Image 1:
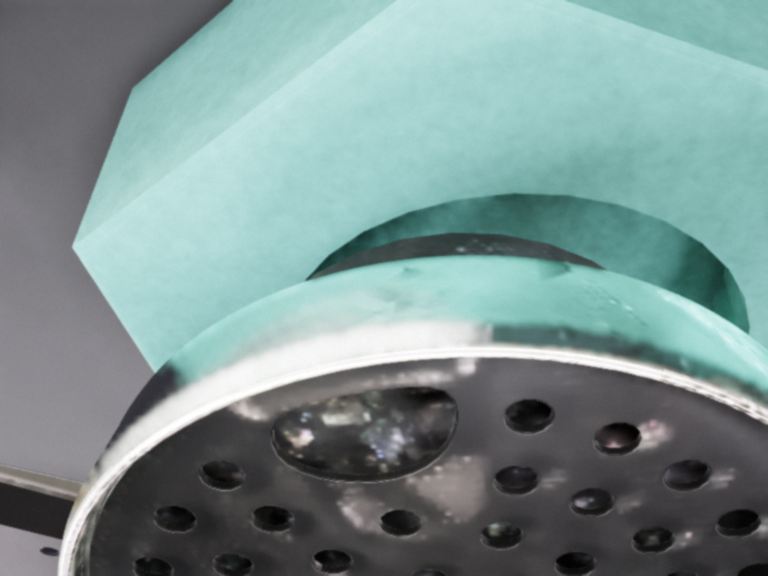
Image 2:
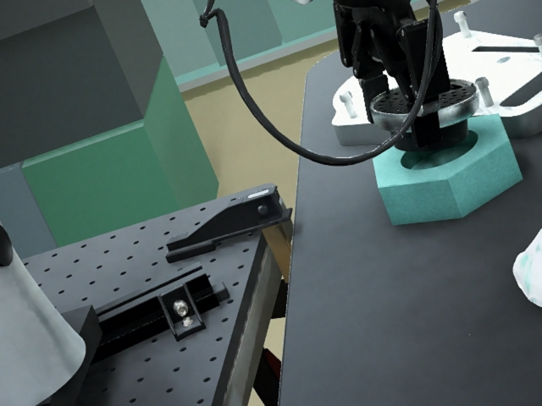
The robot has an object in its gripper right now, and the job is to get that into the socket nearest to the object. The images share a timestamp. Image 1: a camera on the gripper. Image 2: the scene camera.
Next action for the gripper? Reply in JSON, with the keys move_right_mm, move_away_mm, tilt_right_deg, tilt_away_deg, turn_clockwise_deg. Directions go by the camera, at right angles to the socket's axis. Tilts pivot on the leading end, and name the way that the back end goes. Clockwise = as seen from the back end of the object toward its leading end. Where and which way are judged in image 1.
{"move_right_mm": 7.5, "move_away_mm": -0.4, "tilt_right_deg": -1, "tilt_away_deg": 11, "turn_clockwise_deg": 0}
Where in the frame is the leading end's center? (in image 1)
[460, 409]
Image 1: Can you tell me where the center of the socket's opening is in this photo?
[510, 359]
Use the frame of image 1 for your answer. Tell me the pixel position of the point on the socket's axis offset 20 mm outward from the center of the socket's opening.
[517, 479]
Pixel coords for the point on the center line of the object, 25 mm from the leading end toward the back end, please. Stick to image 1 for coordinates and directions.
[463, 557]
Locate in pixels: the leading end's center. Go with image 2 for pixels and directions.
[430, 139]
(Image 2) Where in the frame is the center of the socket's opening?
[439, 149]
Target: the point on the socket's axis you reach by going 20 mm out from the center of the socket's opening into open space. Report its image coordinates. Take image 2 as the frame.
[431, 127]
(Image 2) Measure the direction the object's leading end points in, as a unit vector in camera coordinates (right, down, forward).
[0.18, 0.93, 0.32]
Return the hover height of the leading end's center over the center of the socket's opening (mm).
8.4 mm
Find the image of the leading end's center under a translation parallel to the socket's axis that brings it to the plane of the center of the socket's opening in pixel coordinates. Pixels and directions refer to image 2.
[434, 147]
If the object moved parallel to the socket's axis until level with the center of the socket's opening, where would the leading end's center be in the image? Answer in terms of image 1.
[459, 362]
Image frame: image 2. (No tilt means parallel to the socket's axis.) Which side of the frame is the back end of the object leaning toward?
Right
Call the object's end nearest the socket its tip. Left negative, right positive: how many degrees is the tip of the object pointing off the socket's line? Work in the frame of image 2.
-11°
